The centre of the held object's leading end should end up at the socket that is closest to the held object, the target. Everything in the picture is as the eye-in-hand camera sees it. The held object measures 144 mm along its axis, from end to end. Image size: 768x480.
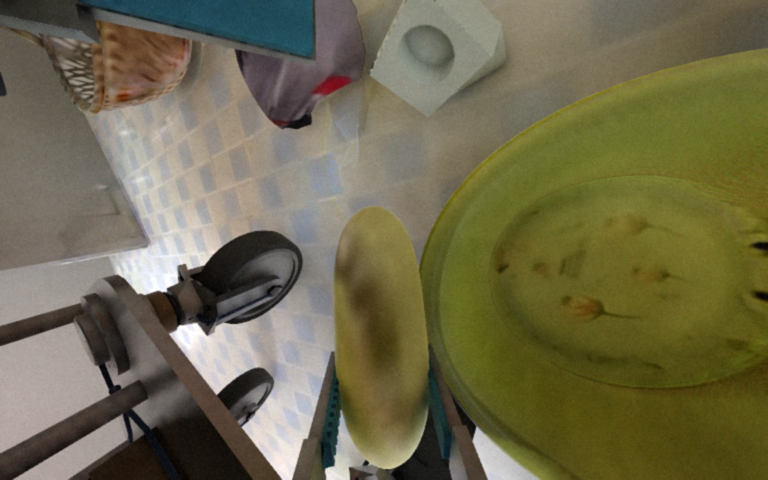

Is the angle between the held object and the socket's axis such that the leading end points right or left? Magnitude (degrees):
left, 22°

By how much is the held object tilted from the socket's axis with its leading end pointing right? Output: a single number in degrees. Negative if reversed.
-22

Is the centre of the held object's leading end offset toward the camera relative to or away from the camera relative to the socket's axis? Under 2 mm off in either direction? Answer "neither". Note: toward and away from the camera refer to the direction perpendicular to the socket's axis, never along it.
neither

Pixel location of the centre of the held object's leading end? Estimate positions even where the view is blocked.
x=372, y=207

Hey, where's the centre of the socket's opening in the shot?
x=425, y=58

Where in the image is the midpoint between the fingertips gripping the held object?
x=382, y=359

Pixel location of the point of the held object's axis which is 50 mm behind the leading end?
x=377, y=284

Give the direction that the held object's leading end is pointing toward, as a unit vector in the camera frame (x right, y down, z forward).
[-0.08, -0.98, 0.20]

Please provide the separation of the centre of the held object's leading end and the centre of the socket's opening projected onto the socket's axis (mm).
133.2 mm

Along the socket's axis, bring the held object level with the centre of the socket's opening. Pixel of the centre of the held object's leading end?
x=424, y=58
